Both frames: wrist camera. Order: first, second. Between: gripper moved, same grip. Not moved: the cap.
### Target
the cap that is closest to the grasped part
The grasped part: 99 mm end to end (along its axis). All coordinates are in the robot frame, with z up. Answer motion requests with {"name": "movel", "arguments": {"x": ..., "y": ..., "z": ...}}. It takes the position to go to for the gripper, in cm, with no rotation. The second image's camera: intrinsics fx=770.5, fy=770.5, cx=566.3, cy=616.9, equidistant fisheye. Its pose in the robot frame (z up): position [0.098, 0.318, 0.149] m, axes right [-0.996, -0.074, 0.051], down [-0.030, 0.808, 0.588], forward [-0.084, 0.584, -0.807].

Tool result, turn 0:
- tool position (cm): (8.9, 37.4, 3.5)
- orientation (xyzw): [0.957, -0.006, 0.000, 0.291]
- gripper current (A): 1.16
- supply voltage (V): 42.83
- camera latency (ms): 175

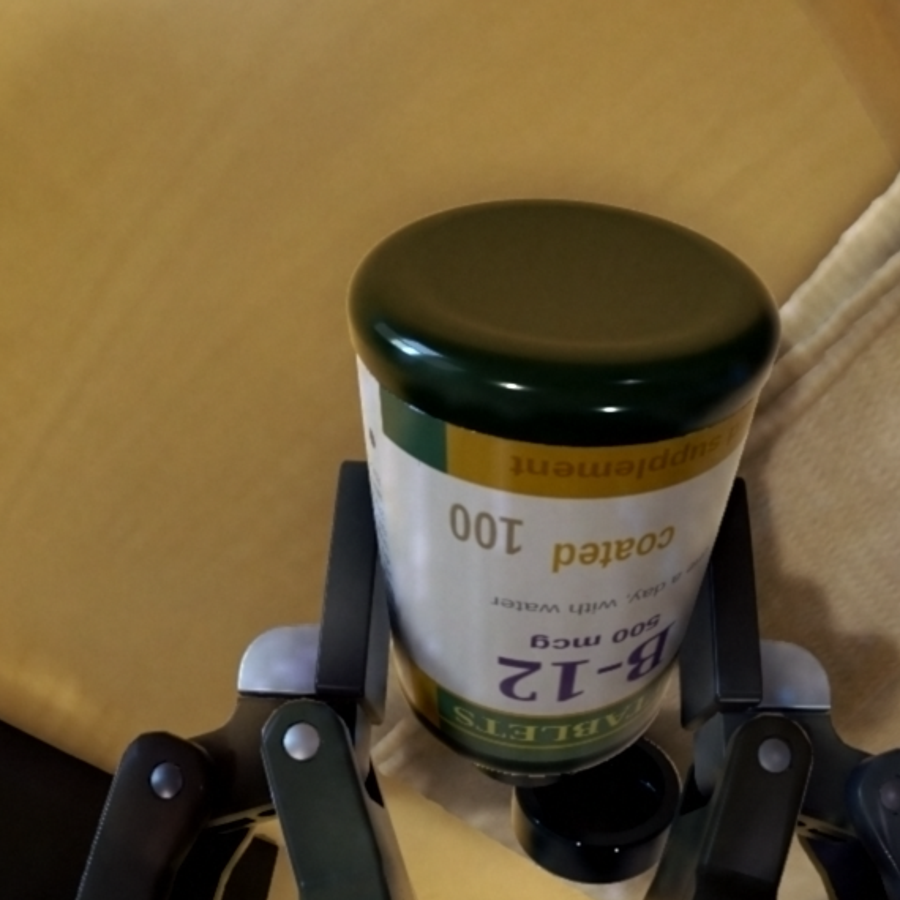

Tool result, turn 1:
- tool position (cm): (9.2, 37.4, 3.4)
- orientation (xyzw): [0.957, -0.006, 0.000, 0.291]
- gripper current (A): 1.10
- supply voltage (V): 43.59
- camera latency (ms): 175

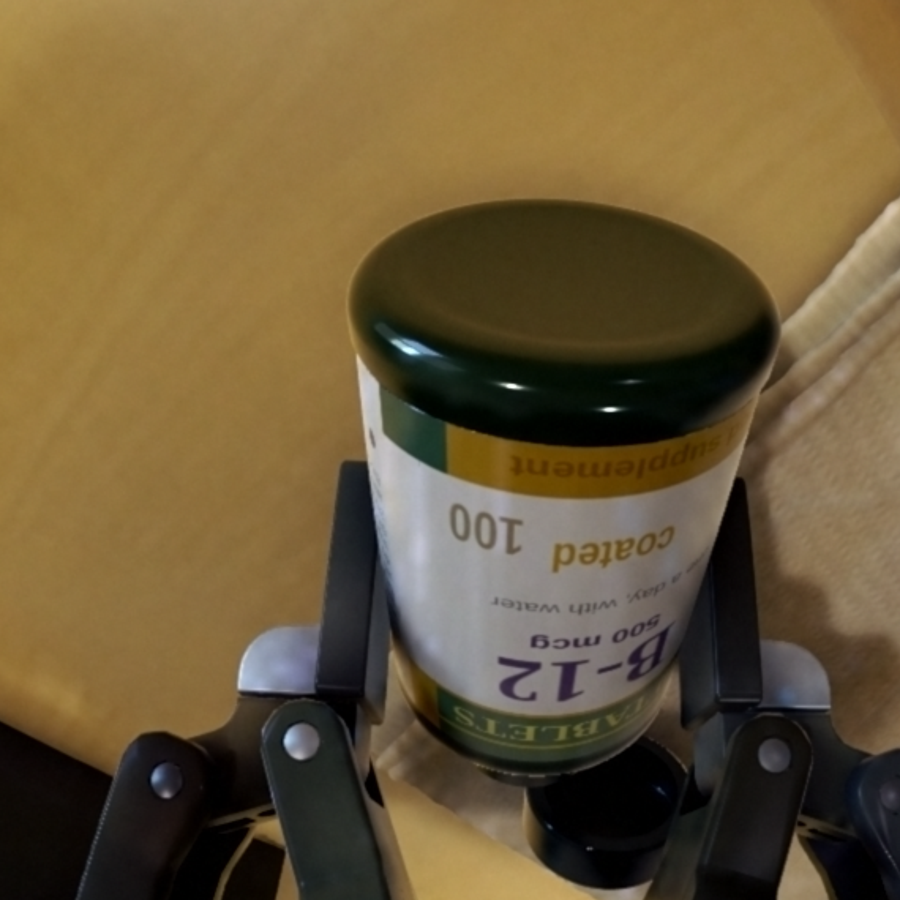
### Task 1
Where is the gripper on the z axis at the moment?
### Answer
3.4 cm
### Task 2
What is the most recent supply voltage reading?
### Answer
43.59 V
